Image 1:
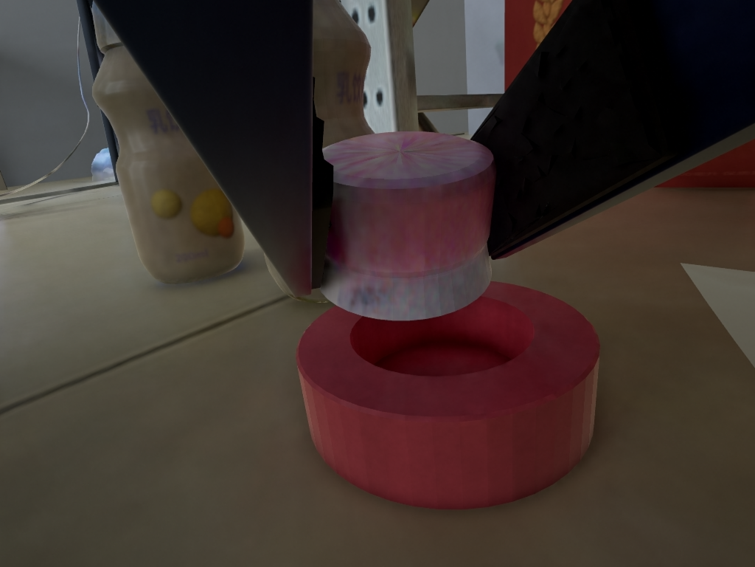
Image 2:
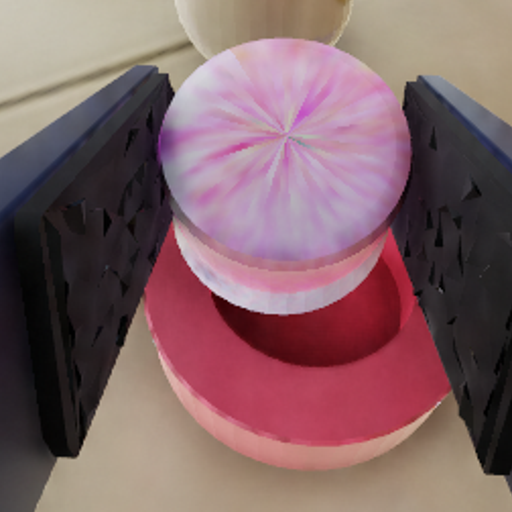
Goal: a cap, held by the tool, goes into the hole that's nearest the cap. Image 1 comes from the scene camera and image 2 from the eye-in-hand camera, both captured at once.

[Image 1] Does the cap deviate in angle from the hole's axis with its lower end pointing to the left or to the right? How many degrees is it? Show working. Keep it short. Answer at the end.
Lower end at (402, 266)
20 mm back along its center line: (400, 178)
If it were straight, that would be at (393, 174)
The difference has a component of 7.3 px to the right
At about 4.97 px/mm, that's 7.3 / 4.97 = 1.5 mm
Its top leans asin(1.5 / 20) = 4° that way, so its lower end points to the left
Answer: 4° left
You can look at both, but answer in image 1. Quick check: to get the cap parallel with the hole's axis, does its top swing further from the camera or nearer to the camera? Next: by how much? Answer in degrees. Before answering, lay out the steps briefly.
If it were straight, the cap would be seen about 73° from end-on
It's seen about 59° from end-on
Its top leans 73 - 59 = 14° nearer to the camera, so its lower end points further from the camera
Answer: 14° further
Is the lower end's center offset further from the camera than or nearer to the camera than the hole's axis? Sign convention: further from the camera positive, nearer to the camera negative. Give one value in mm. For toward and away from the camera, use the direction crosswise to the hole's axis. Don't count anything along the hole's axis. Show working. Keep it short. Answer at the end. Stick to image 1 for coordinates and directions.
Image 1: lower end at (402, 266), hole at (438, 326)
Image 2: lower end at (281, 204), hole at (311, 261)
Let g be the gap along the axis, d the offset away from image 1's camera, and s the offset to the right in image 1
s ≈ -7.2 mm
In image 1 it looks 13.8 mm out along the axis: 0.9 g + 0.44 d + 0.02 s = 13.8
In image 2 it looks 9.0 mm out along the axis: 0.51 g + 0.85 d - 0.13 s = 9.0
Solving: g = 15.4 mm, d = 0.3 mm
Answer: 0.3
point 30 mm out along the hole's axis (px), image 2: (328, 163)
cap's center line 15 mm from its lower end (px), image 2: (284, 167)
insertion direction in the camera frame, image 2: [-0.02, 0.63, 0.78]
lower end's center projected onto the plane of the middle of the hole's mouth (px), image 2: (278, 249)
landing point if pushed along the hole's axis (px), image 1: (407, 328)
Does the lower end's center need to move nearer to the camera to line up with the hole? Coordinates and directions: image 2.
yes
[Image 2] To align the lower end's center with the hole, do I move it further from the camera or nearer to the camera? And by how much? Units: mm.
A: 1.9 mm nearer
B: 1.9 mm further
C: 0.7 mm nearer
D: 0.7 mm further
A
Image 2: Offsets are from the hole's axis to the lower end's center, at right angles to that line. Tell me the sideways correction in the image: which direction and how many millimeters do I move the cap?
Right, 6.9 mm
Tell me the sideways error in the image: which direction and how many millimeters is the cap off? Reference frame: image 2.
Left, 6.9 mm
